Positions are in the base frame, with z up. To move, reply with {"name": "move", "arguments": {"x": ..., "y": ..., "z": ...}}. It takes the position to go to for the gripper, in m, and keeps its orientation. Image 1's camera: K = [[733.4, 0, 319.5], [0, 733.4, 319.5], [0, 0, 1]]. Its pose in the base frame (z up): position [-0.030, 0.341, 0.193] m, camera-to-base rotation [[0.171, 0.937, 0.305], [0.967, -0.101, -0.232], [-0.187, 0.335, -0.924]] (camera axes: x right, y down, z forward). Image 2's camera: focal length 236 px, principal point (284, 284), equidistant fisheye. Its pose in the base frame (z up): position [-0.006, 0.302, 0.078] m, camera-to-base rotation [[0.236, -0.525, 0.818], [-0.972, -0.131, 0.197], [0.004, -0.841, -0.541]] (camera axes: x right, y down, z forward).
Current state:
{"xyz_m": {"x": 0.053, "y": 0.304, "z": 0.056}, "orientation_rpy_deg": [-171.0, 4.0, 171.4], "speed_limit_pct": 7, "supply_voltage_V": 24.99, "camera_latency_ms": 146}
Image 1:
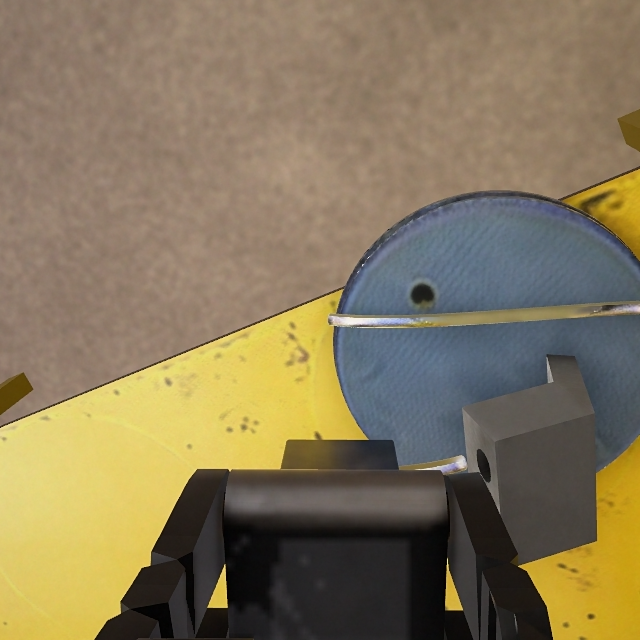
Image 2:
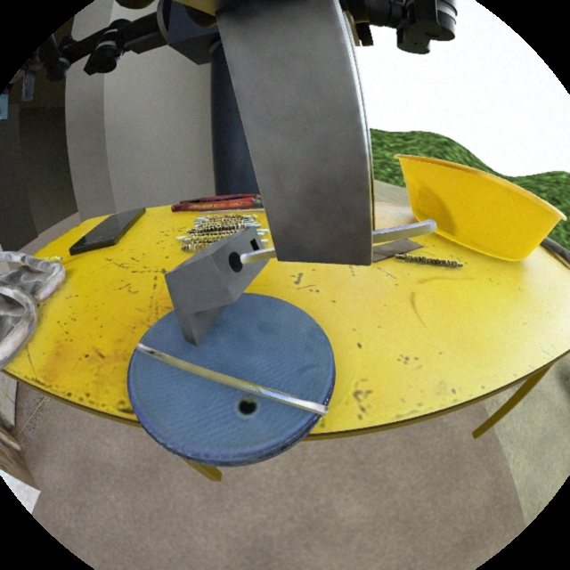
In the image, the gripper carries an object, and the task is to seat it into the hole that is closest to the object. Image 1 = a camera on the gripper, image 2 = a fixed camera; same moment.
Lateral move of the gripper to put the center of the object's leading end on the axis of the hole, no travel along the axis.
{"name": "move", "arguments": {"x": 0.056, "y": 0.304, "z": 0.055}}
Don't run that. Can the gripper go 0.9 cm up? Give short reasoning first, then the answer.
Now at {"x": 0.053, "y": 0.304, "z": 0.056}
Move by {"x": 0.000, "y": 0.000, "z": 0.009}
x: 0.053 + 0.000 = 0.053
y: 0.304 + 0.000 = 0.304
z: 0.056 + 0.009 = 0.065
So: {"name": "move", "arguments": {"x": 0.053, "y": 0.304, "z": 0.065}}
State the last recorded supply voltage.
24.99 V
